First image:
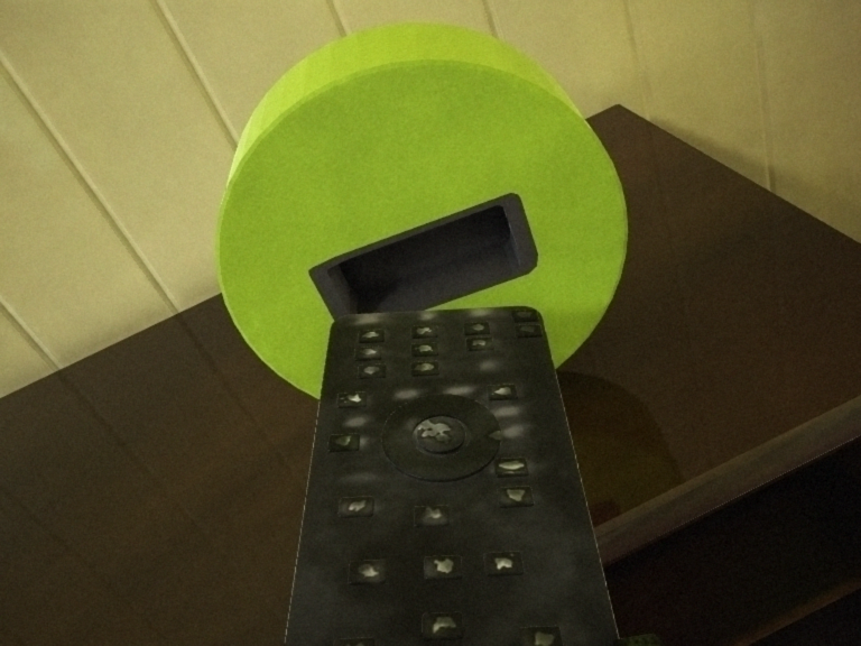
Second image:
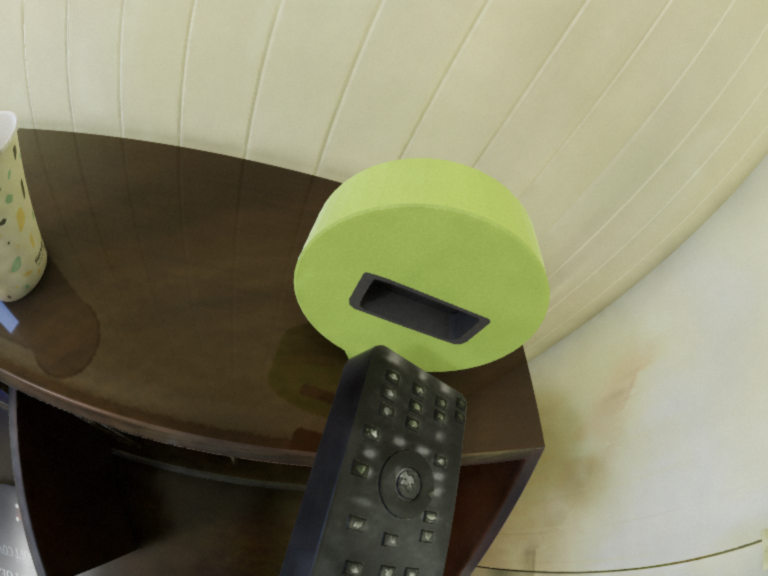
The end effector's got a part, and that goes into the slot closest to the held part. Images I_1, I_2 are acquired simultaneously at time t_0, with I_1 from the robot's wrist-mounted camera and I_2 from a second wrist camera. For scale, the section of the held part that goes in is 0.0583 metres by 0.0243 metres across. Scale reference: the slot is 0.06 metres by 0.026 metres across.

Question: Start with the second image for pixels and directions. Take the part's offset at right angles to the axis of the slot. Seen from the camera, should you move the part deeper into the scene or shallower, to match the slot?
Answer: Shallower
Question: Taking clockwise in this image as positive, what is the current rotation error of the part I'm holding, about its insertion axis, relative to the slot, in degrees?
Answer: +16.8°
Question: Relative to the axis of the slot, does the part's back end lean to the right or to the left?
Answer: Left
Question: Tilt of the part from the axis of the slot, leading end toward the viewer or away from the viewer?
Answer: Away
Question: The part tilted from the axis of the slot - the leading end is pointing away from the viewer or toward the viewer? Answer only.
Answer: Away
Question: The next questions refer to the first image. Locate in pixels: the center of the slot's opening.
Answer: (426, 268)
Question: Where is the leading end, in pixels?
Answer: (437, 339)
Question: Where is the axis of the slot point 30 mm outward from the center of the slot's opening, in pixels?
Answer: (435, 322)
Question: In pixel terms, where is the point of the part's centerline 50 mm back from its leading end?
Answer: (443, 471)
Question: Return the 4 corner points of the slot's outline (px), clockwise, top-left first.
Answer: (324, 267), (502, 202), (524, 268), (356, 327)
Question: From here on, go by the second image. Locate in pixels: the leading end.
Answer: (409, 377)
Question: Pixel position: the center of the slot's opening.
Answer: (419, 313)
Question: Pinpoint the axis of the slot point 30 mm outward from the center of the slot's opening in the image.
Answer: (414, 364)
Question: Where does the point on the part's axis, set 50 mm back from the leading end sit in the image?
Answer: (388, 485)
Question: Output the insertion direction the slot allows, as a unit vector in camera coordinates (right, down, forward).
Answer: [0.14, -0.75, 0.65]
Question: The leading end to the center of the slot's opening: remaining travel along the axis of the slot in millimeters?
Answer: 36.4 mm
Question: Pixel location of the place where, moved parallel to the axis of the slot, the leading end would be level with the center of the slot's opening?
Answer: (416, 314)
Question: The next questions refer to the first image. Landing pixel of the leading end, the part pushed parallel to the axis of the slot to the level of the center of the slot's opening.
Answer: (425, 272)
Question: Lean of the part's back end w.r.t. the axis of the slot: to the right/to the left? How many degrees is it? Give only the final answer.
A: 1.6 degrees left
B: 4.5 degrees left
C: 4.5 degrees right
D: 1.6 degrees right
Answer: B
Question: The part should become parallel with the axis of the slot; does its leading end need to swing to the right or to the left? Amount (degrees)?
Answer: Left, 4.5 degrees
